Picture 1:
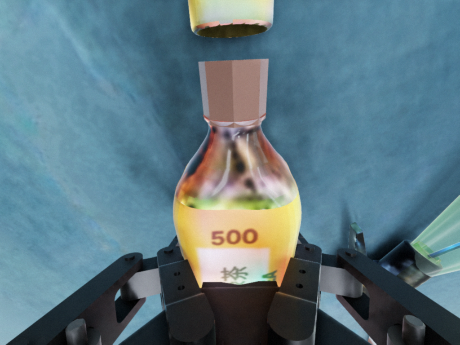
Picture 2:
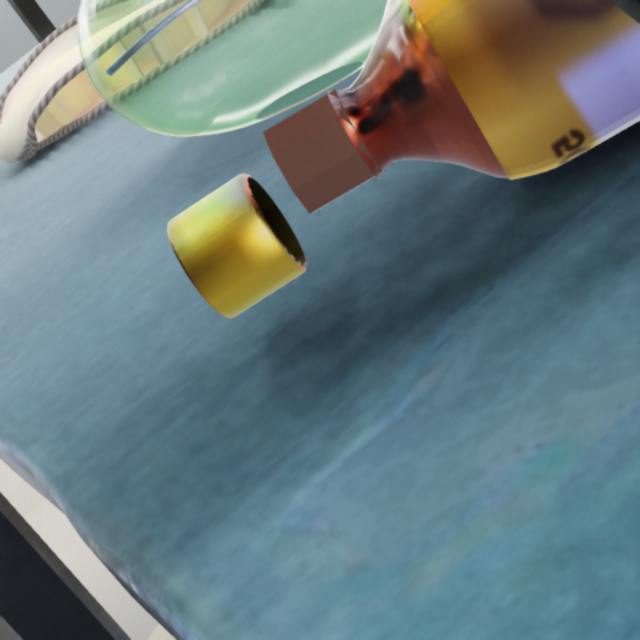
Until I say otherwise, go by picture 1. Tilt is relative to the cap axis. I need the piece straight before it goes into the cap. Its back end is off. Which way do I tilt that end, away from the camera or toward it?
Toward the camera.

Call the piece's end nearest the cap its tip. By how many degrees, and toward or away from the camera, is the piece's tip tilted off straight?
3 degrees, toward the camera.

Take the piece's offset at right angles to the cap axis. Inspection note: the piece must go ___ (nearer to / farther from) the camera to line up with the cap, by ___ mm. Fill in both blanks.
Farther from, 9.6 mm

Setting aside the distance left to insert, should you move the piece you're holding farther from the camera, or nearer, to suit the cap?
Farther

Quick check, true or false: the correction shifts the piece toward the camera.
False
